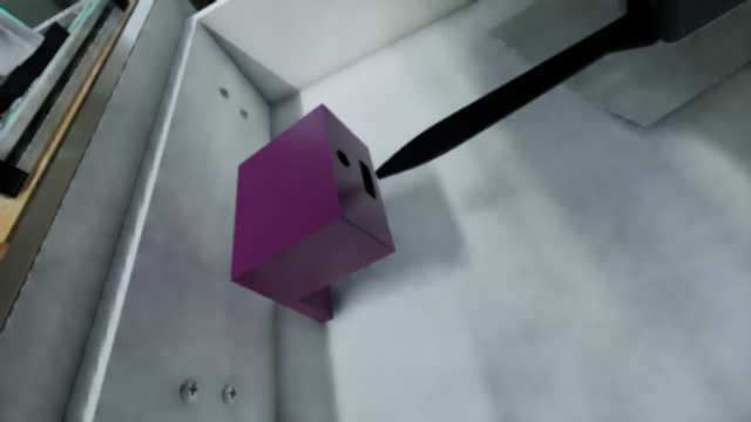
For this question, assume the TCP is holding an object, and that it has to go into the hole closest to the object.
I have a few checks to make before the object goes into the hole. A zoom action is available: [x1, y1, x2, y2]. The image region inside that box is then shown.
[310, 110, 450, 250]
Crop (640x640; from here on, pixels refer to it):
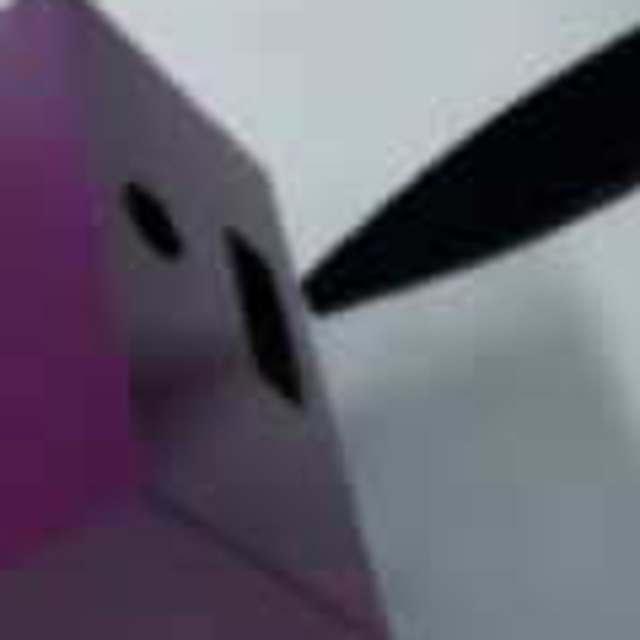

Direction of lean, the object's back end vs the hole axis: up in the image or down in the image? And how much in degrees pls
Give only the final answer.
0°

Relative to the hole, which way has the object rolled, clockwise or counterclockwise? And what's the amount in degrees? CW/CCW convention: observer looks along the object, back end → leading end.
Counterclockwise, 8°

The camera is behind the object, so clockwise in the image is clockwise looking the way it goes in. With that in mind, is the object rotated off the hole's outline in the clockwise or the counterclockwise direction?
It's rotated off in the counterclockwise direction.
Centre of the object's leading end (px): [307, 300]
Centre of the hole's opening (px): [266, 318]
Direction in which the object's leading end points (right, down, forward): [-0.81, 0.45, 0.38]
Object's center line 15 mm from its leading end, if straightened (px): [446, 216]
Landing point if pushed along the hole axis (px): [269, 323]
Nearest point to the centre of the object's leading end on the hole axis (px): [304, 295]
